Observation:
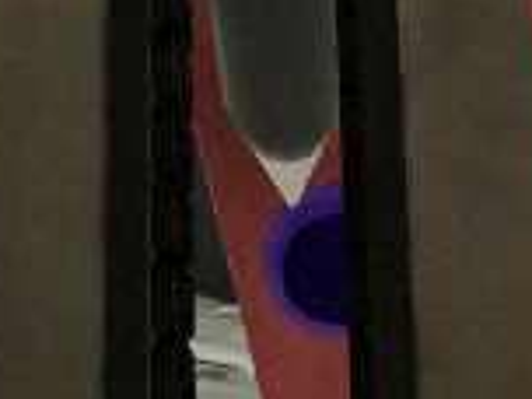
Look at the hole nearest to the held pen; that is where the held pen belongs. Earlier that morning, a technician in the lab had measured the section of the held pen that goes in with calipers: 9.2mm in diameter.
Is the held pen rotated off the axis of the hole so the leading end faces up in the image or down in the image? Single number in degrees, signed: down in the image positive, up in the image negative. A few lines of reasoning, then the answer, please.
Leading end at (292, 201)
30 mm back along its center line: (279, 25)
If it were straight, that would be at (283, 171)
The difference has a component of 149.1 px up in the image
At about 14.43 px/mm, that's 149.1 / 14.43 = 10.3 mm
Its rear end leans asin(10.3 / 30) = 20° that way, so its leading end points down in the image
=> +20
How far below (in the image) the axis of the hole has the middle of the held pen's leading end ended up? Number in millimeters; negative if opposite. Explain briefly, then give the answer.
Leading end at (292, 201), hole at (337, 259)
Gap along the axis ≈ 7.6 mm
Pushed straight in, it lands at (294, 208)
Its miss has a component of 51.7 px up in the image
Scale that way ≈ 12.37 px/mm
Offset = 51.7 / 12.37 = 4.2 mm
=> -4.2
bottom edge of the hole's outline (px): (338, 325)
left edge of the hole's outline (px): (274, 260)
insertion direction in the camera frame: [0.05, 0.29, 0.96]
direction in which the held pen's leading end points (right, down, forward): [0.05, 0.60, 0.80]
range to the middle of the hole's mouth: 21.7 cm
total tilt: 20 degrees
